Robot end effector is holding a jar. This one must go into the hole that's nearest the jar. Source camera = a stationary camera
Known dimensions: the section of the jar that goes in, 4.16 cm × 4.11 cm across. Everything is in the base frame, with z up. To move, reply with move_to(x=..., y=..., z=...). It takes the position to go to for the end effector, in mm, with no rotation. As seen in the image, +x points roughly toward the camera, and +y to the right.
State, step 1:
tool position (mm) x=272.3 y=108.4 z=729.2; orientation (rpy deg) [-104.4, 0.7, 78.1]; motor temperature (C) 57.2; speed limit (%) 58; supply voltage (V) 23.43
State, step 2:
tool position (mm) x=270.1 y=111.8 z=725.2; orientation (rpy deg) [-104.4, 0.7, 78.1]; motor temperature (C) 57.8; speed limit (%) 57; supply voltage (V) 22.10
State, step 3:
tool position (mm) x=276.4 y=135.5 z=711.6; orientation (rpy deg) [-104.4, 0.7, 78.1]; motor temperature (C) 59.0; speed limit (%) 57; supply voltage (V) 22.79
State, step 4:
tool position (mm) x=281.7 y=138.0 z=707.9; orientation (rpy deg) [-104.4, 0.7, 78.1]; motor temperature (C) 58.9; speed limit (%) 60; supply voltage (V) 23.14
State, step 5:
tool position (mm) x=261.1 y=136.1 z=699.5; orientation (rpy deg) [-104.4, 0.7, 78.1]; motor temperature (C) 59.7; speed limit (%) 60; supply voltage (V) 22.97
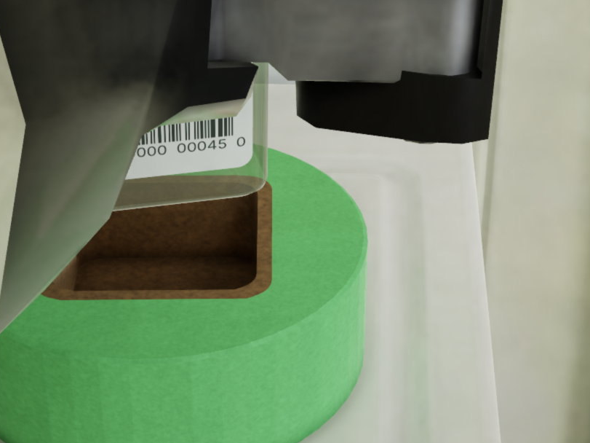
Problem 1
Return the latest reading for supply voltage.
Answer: 22.97 V

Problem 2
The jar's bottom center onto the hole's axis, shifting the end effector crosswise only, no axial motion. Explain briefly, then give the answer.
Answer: Now at x=261.1 y=136.1 z=699.5
Move by x=0.1 y=0.4 z=0.0
x: 261.1 + 0.1 = 261.2
y: 136.1 + 0.4 = 136.5
z: 699.5 + 0.0 = 699.5
=> move_to(x=261.2, y=136.5, z=699.5)

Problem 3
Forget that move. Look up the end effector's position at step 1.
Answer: x=272.3 y=108.4 z=729.2

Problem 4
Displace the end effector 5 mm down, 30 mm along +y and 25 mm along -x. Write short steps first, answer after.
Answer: Now at x=261.1 y=136.1 z=699.5
Move by x=-25.0 y=30.0 z=-5.0
x: 261.1 - 25.0 = 236.1
y: 136.1 + 30.0 = 166.1
z: 699.5 - 5.0 = 694.5
=> move_to(x=236.1, y=166.1, z=694.5)
